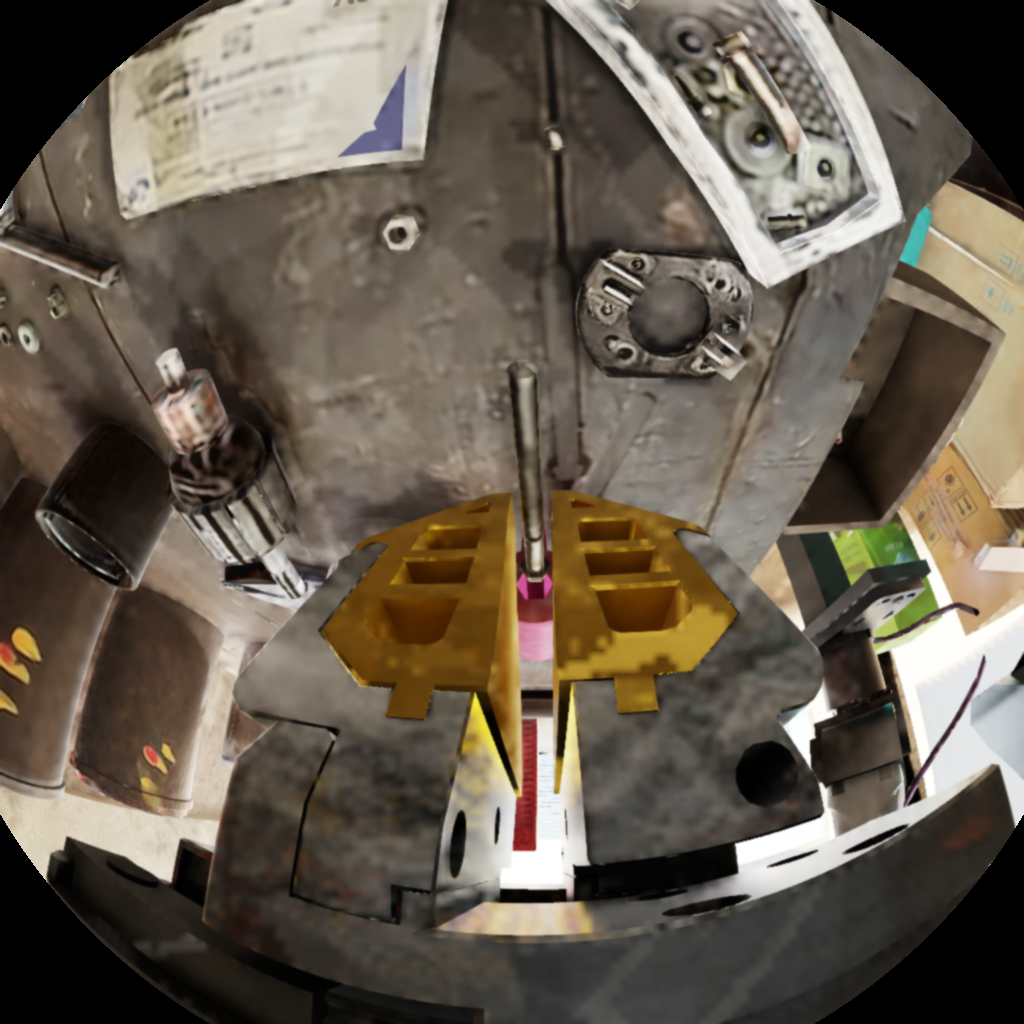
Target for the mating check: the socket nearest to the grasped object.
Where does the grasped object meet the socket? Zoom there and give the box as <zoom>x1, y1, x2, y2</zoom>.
<zoom>480, 500, 630, 650</zoom>
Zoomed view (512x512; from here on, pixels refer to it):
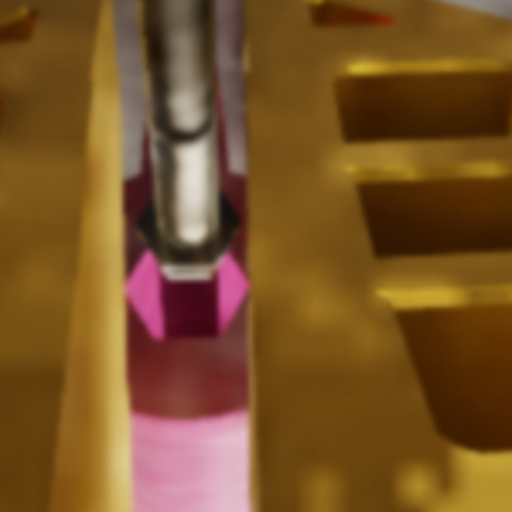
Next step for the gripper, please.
Tilt the grasped object's tail end 5° further from the camera, pivoting on its leading end. Then push it straight in.
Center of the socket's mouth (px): [186, 286]
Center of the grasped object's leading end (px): [189, 246]
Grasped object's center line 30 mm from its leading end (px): [177, 50]
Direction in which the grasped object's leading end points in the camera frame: [0.08, 0.56, 0.83]
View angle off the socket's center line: 29°
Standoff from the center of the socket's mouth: 7 mm
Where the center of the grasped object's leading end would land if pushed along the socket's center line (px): [191, 284]
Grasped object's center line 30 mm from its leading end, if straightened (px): [176, 18]
